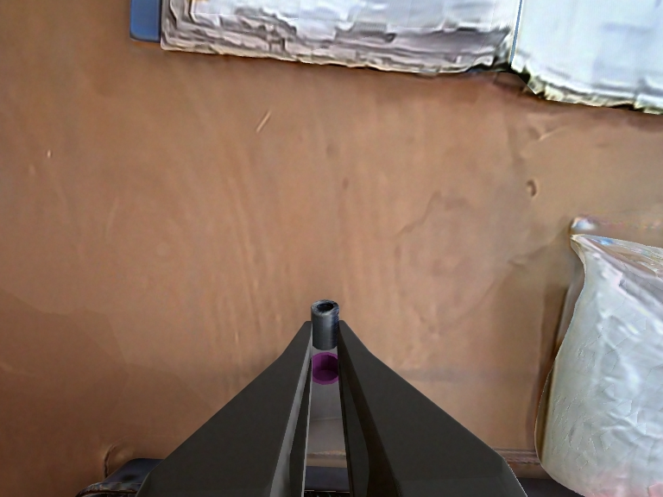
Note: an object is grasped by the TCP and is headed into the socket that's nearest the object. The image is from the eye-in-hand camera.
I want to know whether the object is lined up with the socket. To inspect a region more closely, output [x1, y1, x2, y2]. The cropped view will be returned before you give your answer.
[260, 280, 410, 430]
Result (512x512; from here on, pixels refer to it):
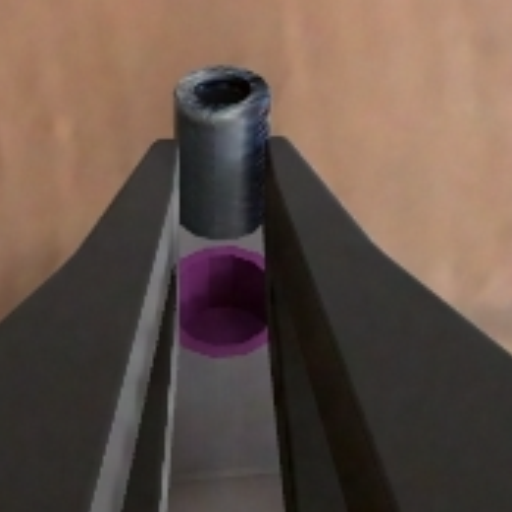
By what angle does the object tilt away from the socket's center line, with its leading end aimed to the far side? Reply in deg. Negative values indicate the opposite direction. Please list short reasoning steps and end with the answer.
If it were straight, the object would be seen about 46° from end-on
It's seen about 52° from end-on
Its tail end leans 52 - 46 = 6° to the far side, so its leading end points to the near side
=> -6
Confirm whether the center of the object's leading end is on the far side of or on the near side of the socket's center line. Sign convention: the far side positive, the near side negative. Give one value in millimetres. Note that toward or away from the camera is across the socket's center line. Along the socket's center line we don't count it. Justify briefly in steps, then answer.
Leading end at (221, 210), socket at (223, 297)
Gap along the axis ≈ 20.4 mm
Pushed straight in, it lands at (221, 319)
Its miss has a component of 22.0 px to the near side
Scale that way ≈ 5.8 px/mm
Offset = 22.0 / 5.8 = 3.8 mm
=> -3.8
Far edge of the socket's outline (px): (224, 254)
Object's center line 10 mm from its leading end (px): (222, 146)
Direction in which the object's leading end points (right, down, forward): [-0.01, 0.95, 0.30]
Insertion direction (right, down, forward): [-0.01, 0.92, 0.39]
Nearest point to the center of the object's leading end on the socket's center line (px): (224, 190)
